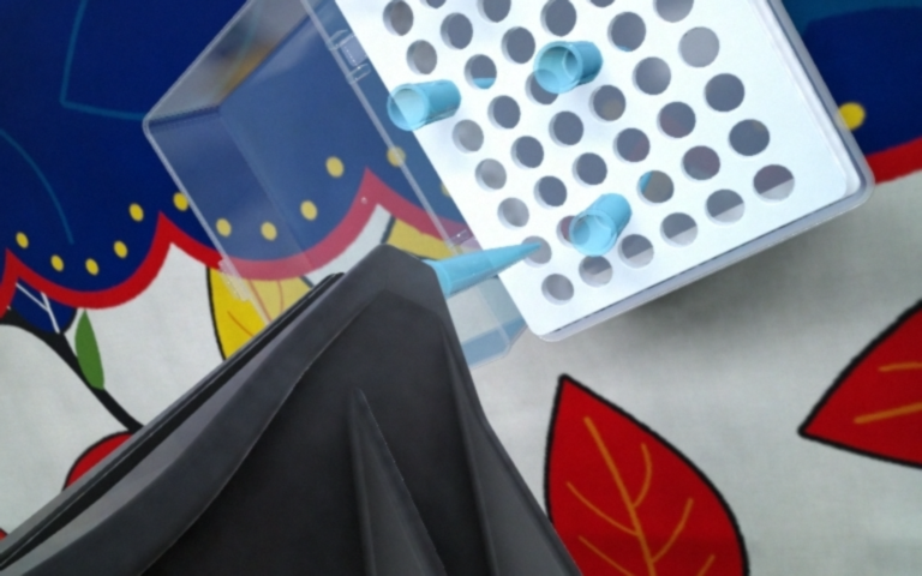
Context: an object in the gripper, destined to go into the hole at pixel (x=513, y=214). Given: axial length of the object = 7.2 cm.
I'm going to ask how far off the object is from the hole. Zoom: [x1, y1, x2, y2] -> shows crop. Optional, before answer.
[470, 160, 640, 330]
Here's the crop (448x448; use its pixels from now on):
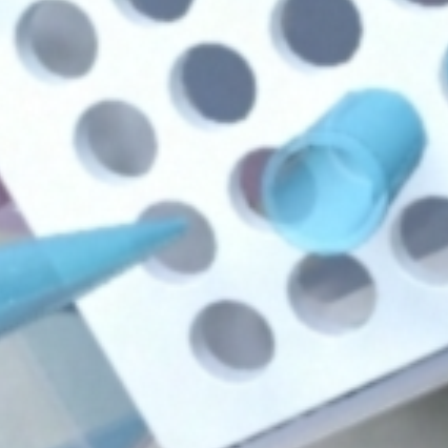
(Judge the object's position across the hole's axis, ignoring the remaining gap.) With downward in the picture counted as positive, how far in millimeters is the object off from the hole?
+6 mm
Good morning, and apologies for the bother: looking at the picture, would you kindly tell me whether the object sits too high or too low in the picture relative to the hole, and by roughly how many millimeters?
Too low, by 6 mm
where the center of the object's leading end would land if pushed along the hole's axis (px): [188, 219]
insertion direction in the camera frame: [0.39, -0.32, 0.86]
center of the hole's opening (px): [114, 144]
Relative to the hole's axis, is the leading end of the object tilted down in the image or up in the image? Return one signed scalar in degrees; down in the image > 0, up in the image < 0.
8
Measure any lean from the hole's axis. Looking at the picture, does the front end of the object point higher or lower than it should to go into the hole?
lower
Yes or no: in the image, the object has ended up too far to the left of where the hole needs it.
No
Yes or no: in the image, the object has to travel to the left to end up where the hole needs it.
Yes
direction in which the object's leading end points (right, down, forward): [0.45, -0.18, 0.87]
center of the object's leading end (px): [181, 226]
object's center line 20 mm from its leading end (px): [90, 258]
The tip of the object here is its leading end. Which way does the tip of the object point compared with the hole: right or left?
Right
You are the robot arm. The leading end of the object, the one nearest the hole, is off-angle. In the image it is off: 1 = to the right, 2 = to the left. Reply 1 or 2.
1
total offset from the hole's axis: 9 mm
